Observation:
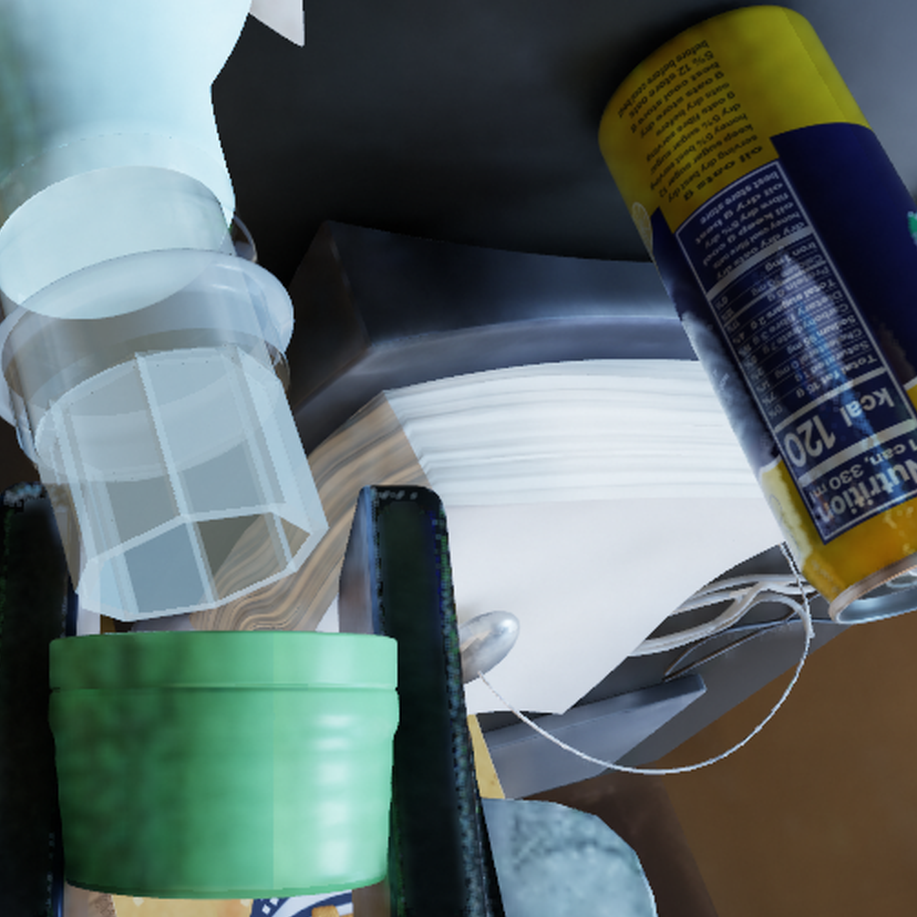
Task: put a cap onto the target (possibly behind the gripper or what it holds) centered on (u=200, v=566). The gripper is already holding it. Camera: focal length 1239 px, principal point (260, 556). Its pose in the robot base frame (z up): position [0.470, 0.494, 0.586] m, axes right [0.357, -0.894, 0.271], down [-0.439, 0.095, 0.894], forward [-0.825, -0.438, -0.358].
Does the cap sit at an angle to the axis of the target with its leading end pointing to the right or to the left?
right
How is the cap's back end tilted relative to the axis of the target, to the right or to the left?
left
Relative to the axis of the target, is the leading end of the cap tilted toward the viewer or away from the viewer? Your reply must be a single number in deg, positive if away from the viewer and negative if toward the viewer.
-14
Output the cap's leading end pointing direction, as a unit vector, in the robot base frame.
[0.33, -0.14, -0.93]
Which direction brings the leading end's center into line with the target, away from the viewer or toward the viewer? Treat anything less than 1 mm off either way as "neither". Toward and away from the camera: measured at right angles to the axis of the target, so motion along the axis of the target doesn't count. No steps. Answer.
neither
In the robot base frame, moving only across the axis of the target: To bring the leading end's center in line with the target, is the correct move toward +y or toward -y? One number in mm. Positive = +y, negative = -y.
-0.1
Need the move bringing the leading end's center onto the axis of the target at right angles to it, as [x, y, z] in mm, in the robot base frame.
[-0.6, -0.1, 0.0]
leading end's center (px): (224, 641)
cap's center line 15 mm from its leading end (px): (224, 844)
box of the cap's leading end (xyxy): [50, 629, 396, 650]
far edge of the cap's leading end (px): (236, 650)
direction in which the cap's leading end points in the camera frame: [-0.01, -0.99, 0.13]
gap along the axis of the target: 6.6 mm
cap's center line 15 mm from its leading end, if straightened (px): (278, 835)
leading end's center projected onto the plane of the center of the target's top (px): (201, 562)
